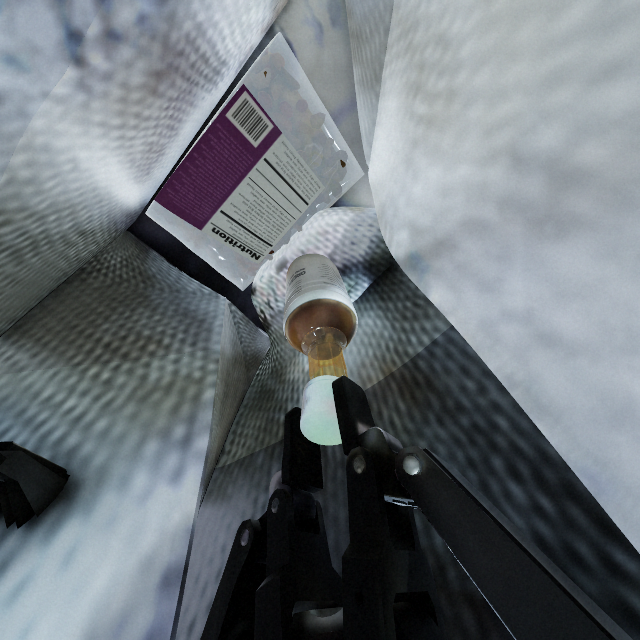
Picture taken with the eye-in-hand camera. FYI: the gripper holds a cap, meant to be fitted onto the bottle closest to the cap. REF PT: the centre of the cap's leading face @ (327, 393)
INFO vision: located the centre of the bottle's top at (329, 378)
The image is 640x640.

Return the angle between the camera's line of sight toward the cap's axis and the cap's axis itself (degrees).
49.0 degrees
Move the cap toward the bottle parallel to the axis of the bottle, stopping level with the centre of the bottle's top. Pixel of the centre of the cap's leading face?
(325, 382)
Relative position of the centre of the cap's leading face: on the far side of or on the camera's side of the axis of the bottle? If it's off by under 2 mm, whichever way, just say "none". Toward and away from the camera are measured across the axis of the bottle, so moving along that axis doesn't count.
Far side
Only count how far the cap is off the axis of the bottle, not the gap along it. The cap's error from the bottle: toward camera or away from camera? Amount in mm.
Away from camera, 4 mm.
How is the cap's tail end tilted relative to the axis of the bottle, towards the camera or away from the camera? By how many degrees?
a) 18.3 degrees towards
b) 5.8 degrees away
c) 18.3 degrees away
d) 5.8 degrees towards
d
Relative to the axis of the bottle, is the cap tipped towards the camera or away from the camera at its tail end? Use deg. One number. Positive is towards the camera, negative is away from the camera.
5.8
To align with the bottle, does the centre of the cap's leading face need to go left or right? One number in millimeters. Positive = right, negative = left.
2
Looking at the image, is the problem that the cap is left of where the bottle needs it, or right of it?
It's left of it.
